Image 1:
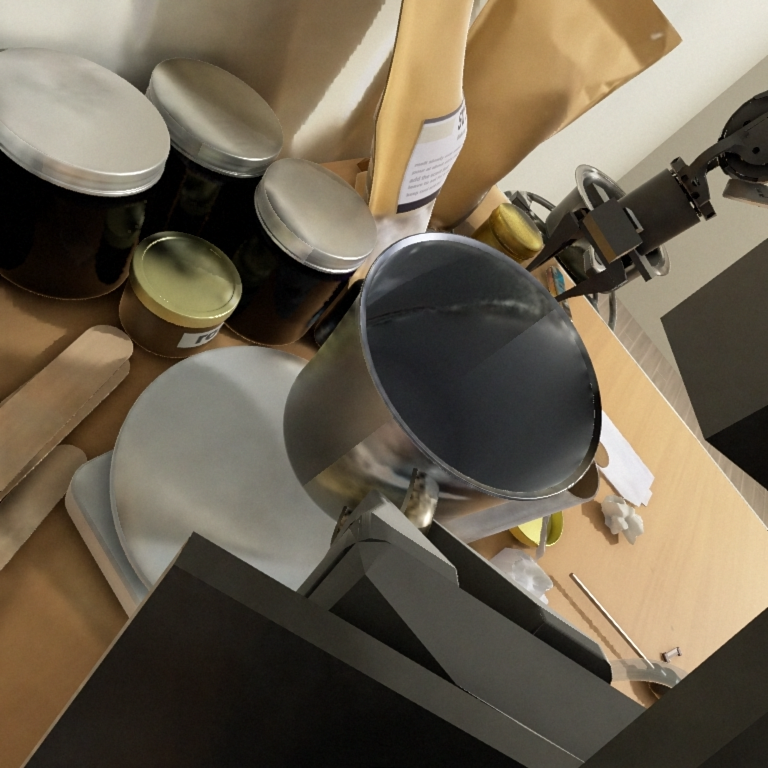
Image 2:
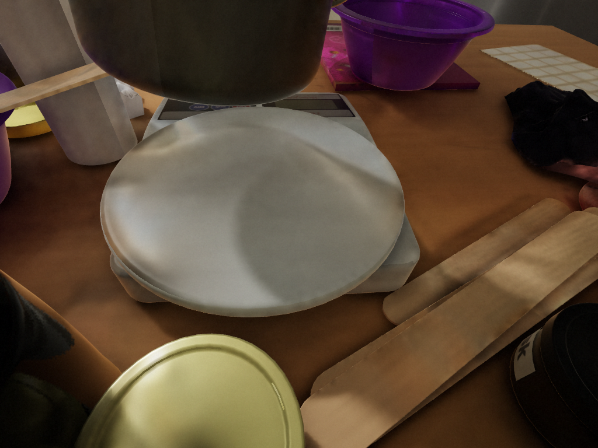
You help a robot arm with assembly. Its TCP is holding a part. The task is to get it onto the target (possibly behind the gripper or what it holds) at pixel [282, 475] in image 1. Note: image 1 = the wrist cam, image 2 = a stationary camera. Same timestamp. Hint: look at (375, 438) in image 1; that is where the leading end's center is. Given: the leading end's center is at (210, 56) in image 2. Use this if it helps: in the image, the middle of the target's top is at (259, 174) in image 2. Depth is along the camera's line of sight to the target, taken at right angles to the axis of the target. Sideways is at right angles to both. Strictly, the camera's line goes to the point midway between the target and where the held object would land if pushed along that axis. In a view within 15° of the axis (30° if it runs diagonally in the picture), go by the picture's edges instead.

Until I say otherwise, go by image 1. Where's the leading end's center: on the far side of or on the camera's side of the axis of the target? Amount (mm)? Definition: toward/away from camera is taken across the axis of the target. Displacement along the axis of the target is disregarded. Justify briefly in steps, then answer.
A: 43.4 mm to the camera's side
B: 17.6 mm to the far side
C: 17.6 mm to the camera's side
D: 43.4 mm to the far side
Image 1: leading end at (375, 438), target at (282, 475)
Image 2: leading end at (210, 56), target at (259, 174)
Let g be the gap along the axis, d the offset away from image 1's camera, and s the offset downward in image 1
s ≈ 12.8 mm
In image 1 it looks 43.1 mm out along the axis: 0.52 g + 0.86 d - 0.04 s = 43.1
In image 2 it looks 50.5 mm out along the axis: 0.78 g - 0.01 d + 0.62 s = 50.5
Solving: g = 54.8 mm, d = 17.6 mm
=> B
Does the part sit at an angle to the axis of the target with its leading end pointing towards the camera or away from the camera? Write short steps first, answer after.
Leading end at (375, 438)
50 mm back along its center line: (434, 395)
If it were straight, that would be at (444, 390)
The difference has a component of 10.4 px towards the camera
At about 1.64 px/mm, that's 10.4 / 1.64 = 6.3 mm
Its tail end leans asin(6.3 / 50) = 7° that way, so its leading end points away from the camera
=> away
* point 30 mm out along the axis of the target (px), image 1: (308, 454)
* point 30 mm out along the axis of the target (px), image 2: (257, 123)
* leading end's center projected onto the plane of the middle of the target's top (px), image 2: (225, 161)
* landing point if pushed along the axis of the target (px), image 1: (320, 477)
